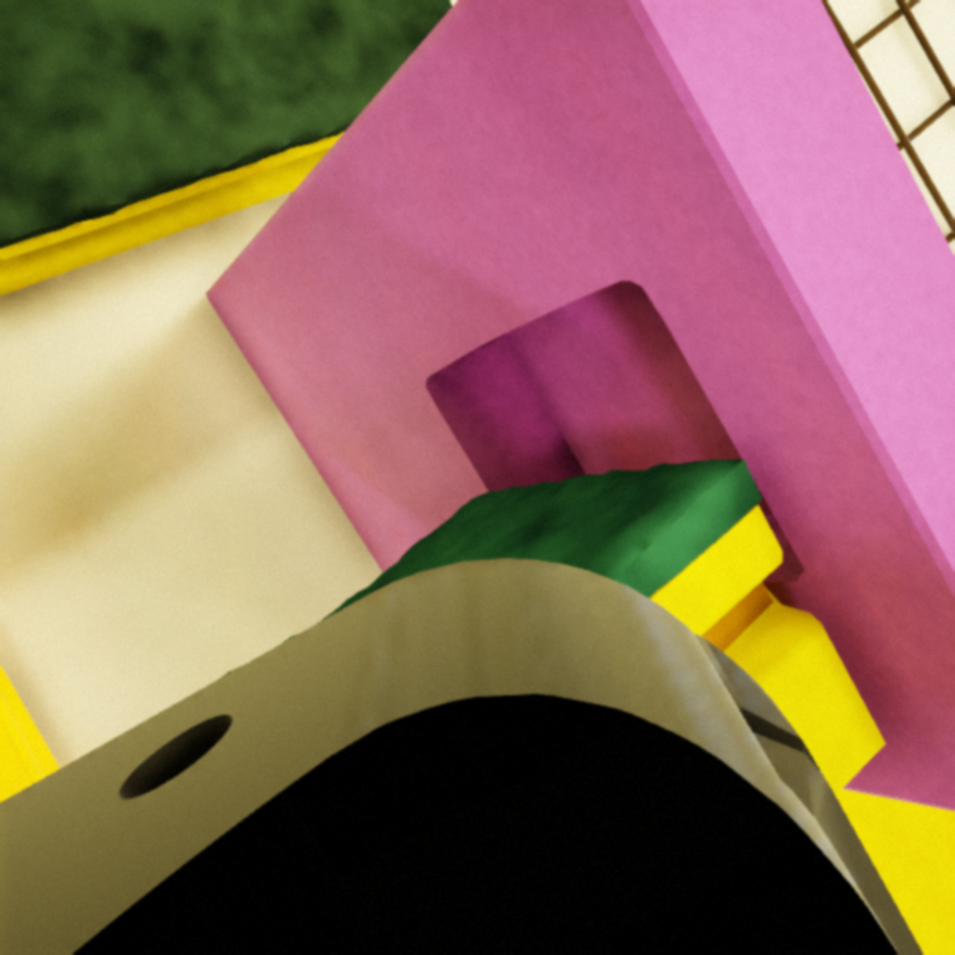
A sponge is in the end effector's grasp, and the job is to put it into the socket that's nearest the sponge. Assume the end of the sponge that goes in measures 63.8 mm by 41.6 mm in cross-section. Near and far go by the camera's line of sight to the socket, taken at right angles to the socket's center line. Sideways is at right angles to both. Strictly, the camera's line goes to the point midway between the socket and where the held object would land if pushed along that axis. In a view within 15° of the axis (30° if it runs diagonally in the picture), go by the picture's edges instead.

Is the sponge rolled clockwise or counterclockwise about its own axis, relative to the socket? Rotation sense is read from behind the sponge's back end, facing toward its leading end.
clockwise

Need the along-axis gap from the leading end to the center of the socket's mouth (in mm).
2.4

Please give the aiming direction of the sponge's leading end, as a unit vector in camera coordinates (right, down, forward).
[0.74, -0.53, 0.41]

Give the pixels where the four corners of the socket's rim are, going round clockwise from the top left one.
[417, 375], [635, 270], [812, 581], [548, 589]

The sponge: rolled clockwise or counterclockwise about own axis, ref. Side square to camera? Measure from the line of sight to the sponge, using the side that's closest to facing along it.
clockwise

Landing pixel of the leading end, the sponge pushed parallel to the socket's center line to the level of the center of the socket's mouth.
[674, 579]

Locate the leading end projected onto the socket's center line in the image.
[571, 470]

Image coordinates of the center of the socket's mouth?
[583, 461]

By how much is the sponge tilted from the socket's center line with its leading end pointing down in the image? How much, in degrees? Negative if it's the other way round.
-0.2
